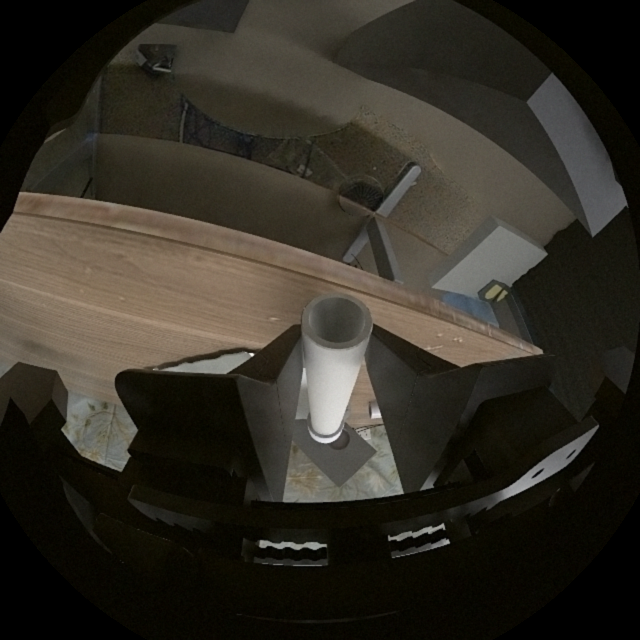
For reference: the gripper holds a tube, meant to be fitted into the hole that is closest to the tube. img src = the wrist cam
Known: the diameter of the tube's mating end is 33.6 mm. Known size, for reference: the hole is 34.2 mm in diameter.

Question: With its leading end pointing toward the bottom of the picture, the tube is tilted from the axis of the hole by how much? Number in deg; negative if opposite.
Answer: 5

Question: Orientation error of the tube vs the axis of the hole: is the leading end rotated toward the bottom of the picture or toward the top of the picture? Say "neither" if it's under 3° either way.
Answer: Down

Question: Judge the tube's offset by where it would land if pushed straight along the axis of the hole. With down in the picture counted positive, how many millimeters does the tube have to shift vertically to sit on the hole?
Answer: 3.8 mm

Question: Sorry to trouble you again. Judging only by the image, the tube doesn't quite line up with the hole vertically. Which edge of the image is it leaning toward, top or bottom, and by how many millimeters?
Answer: Top, 3.8 mm

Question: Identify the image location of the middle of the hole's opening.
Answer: (338, 438)

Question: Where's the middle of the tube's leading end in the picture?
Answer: (325, 427)

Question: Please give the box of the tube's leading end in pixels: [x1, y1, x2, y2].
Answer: [308, 411, 342, 443]

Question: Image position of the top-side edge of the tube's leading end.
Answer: (325, 411)

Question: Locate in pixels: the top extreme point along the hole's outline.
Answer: (338, 427)

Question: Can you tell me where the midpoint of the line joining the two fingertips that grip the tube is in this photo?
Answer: (329, 335)

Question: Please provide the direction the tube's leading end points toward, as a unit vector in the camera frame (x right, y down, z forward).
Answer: [0.00, 0.59, 0.80]

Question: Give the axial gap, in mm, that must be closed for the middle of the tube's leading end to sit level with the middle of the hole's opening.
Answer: Unclear when looking along the axis: about 114 to 153 mm. A look from the side would settle it.

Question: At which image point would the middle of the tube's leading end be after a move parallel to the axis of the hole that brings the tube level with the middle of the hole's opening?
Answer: (332, 436)

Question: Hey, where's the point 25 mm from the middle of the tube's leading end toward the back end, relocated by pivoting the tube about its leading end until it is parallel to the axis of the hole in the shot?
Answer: (323, 424)
